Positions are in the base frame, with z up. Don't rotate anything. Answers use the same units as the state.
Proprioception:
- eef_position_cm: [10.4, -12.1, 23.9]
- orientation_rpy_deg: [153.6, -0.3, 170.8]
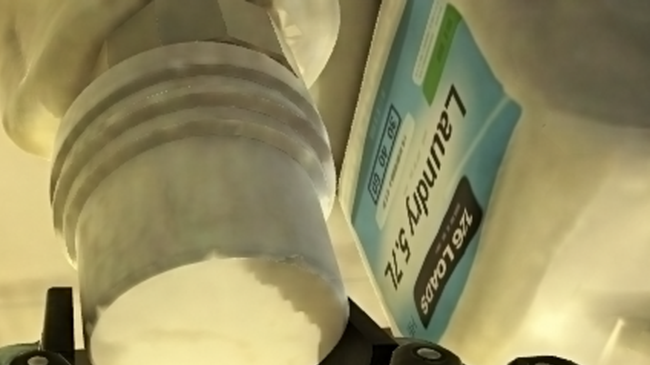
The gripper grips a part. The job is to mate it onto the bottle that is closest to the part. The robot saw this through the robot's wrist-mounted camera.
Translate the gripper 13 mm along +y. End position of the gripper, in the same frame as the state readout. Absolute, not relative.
[10.4, -10.8, 23.9]
